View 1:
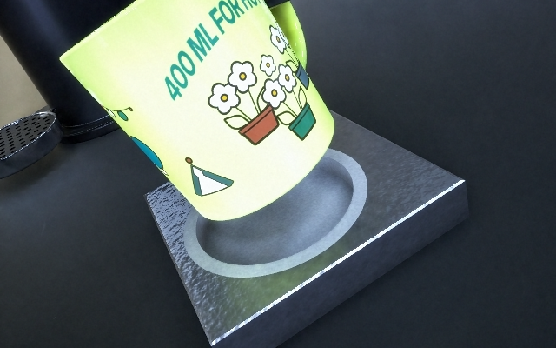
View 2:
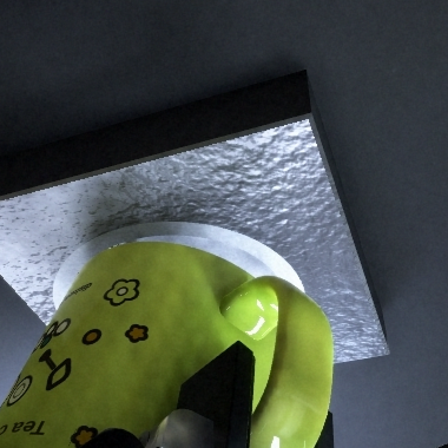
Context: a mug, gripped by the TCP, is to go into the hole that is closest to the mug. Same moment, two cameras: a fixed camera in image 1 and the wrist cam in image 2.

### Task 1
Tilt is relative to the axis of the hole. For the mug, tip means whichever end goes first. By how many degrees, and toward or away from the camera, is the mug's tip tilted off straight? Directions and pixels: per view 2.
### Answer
3.3 degrees, away from the camera.

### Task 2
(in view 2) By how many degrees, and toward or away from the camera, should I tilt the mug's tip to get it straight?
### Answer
3.3 degrees, toward the camera.

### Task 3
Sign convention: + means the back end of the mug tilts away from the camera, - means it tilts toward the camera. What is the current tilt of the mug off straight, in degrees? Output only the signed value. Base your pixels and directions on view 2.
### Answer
-3.3

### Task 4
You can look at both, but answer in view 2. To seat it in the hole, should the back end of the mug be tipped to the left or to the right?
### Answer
right

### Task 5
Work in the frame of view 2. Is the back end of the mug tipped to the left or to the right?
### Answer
left

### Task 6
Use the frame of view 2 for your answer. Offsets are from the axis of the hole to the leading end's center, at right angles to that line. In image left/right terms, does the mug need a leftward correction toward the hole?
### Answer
Yes

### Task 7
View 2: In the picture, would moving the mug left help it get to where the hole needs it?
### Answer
Yes

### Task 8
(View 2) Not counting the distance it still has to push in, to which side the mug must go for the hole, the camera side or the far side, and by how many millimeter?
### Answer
To the far side, 12.8 mm.
